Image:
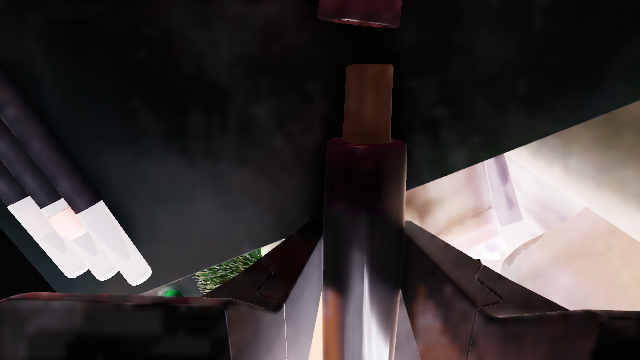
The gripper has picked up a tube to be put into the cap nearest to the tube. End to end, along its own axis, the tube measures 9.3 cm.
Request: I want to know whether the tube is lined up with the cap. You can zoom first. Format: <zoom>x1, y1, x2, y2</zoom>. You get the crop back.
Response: <zoom>250, 0, 510, 260</zoom>
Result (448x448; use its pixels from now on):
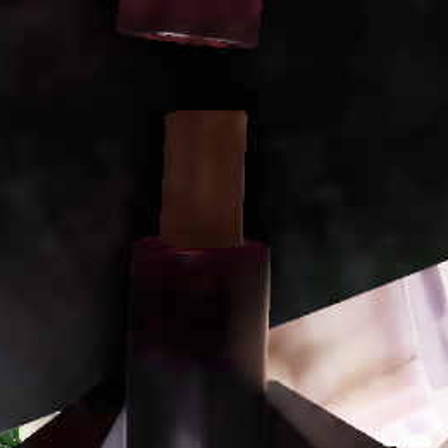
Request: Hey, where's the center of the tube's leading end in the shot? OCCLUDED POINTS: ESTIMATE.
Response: (206, 111)
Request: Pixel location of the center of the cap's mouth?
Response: (185, 40)
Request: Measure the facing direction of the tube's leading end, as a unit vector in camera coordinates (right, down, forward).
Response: [0.00, -0.96, -0.27]
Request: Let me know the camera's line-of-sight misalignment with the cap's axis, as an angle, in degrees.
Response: 86.3
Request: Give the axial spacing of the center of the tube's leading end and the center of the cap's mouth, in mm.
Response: 9
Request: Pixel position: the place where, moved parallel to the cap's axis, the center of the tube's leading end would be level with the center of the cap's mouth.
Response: (216, 45)
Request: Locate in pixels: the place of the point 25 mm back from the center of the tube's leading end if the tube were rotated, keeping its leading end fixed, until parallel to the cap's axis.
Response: (180, 274)
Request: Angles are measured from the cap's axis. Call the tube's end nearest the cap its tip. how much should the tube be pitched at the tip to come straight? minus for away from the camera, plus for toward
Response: +4.7°
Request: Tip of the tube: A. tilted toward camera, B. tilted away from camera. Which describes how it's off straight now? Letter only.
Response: B
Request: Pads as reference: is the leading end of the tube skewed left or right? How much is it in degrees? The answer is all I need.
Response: 0.1° right
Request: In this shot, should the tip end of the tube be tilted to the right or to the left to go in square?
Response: It should be tilted to the right.
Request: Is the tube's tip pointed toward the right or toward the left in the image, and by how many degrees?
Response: Toward the left, 6.9°
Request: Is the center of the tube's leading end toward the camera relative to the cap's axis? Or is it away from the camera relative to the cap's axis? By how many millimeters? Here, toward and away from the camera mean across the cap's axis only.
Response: Hard to tell from this view: somewhere between 3 mm toward and 11 mm away. A closer look or another angle would help.
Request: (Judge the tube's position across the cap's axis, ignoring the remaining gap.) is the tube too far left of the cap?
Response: no
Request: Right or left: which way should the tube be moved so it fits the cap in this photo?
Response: left
